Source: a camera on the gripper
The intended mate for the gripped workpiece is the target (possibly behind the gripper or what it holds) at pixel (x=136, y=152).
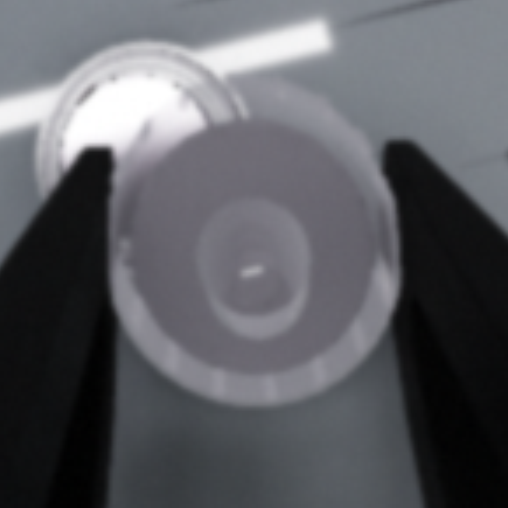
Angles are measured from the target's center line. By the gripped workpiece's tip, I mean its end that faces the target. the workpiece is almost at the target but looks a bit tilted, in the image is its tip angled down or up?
its tip is angled up.
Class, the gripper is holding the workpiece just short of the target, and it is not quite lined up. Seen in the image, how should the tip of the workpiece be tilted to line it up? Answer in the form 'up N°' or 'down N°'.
down 18°
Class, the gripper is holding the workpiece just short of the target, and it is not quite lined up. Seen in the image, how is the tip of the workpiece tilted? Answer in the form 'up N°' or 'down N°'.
up 18°
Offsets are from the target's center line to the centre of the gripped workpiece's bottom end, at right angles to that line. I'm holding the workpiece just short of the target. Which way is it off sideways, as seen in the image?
Right.
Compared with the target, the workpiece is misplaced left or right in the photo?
Right
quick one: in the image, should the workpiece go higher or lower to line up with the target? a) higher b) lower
a
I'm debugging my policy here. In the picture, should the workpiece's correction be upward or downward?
Upward
